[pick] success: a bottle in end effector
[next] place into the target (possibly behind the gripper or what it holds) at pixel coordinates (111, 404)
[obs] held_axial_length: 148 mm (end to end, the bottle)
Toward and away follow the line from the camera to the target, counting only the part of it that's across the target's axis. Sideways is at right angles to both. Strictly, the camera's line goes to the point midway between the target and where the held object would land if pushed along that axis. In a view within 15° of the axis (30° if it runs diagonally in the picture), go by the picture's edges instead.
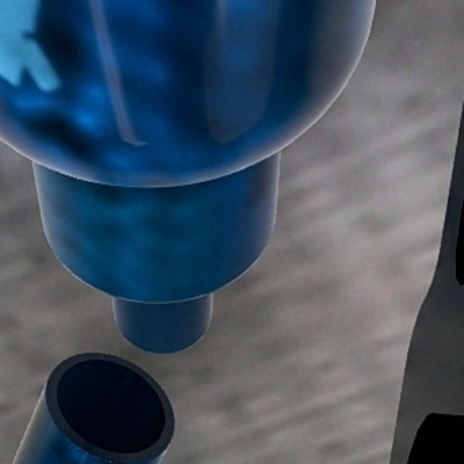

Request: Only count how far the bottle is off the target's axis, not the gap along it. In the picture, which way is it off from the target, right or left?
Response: right
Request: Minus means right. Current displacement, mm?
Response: -1 mm
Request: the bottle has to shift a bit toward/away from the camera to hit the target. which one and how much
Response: toward, 2 mm
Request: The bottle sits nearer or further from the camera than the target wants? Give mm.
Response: Further, 2 mm.
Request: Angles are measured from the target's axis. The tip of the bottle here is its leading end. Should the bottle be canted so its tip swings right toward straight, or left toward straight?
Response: Left
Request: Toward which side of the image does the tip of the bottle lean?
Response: Right
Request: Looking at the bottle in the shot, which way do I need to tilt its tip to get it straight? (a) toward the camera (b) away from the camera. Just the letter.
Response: a
